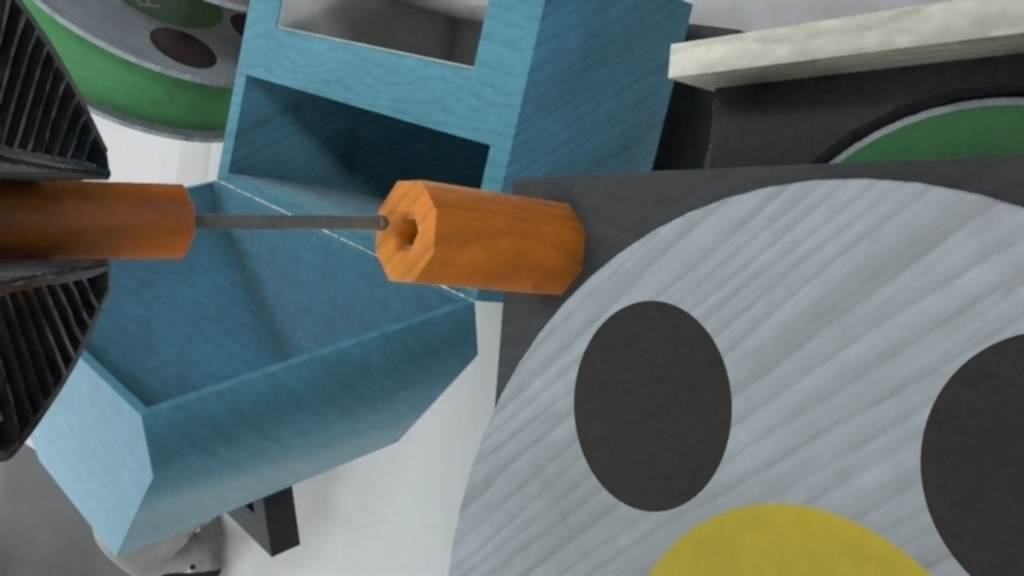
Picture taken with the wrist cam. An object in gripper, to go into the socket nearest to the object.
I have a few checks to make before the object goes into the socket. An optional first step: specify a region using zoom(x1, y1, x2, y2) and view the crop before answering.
zoom(270, 110, 460, 300)
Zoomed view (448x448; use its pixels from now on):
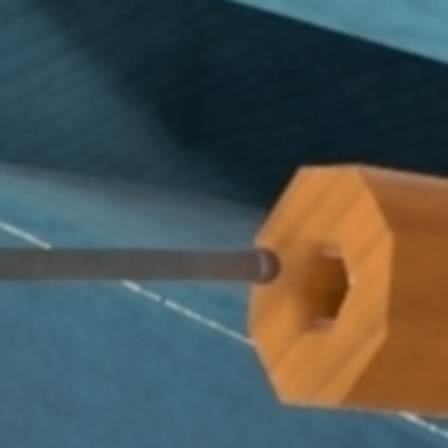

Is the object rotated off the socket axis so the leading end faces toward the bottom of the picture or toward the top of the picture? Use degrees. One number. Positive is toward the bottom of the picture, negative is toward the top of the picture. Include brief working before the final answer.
Leading end at (277, 266)
20 mm back along its center line: (90, 264)
If it were straight, that would be at (90, 242)
The difference has a component of 21.7 px toward the bottom of the picture
At about 11.33 px/mm, that's 21.7 / 11.33 = 1.9 mm
Its back end leans asin(1.9 / 20) = 5° that way, so its leading end points toward the top of the picture
So: -5

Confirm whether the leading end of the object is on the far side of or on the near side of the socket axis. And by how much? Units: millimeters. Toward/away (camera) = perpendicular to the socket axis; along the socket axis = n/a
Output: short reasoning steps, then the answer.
Leading end at (277, 266), socket at (317, 285)
Gap along the axis ≈ 0.9 mm
Pushed straight in, it lands at (285, 267)
Its miss has a component of 33.4 px to the far side
Scale that way ≈ 6.19 px/mm
Offset = 33.4 / 6.19 = 5.4 mm
So: 5.4 mm to the far side

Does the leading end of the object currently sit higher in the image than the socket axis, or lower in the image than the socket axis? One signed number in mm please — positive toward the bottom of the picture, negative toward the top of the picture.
-1.3
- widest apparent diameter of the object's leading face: 38 px
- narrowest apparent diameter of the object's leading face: 22 px
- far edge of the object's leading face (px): (266, 265)
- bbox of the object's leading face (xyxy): [266, 247, 288, 285]
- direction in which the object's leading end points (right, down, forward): [0.75, -0.03, 0.66]
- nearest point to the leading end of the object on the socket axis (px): (308, 284)
